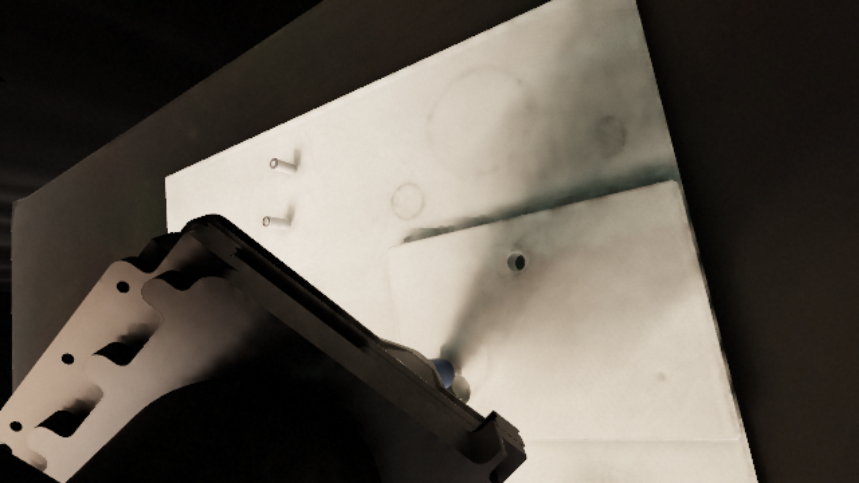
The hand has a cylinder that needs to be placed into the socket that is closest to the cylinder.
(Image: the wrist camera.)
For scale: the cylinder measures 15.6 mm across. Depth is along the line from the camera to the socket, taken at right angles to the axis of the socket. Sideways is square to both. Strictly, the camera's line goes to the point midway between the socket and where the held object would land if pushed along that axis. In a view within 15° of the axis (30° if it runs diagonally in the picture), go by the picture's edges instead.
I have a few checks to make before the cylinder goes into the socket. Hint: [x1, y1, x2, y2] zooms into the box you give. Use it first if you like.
[360, 290, 500, 430]
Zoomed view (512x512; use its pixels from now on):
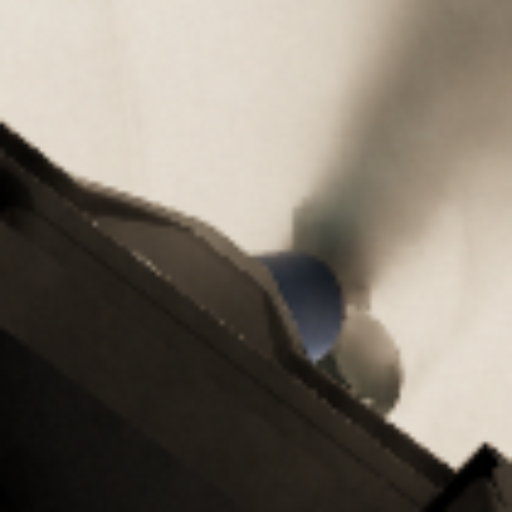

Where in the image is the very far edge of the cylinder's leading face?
[250, 330]

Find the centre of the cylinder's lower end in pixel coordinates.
[295, 307]

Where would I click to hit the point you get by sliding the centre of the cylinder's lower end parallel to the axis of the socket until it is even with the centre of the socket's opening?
[302, 303]

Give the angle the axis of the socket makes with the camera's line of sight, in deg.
28.2

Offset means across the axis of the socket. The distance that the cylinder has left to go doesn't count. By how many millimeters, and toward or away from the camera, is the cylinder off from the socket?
2 mm away from the camera.

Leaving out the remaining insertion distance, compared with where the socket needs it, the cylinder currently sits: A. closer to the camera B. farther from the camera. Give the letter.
B

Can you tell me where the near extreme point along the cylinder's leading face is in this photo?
[340, 284]

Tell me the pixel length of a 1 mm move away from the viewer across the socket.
6.2

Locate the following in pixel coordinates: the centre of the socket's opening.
[346, 367]

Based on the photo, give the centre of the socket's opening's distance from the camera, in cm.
23.2 cm

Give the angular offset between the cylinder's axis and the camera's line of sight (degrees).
23.0

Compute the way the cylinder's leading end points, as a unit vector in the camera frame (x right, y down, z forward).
[0.41, 0.22, 0.89]

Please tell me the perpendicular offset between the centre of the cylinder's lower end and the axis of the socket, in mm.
11
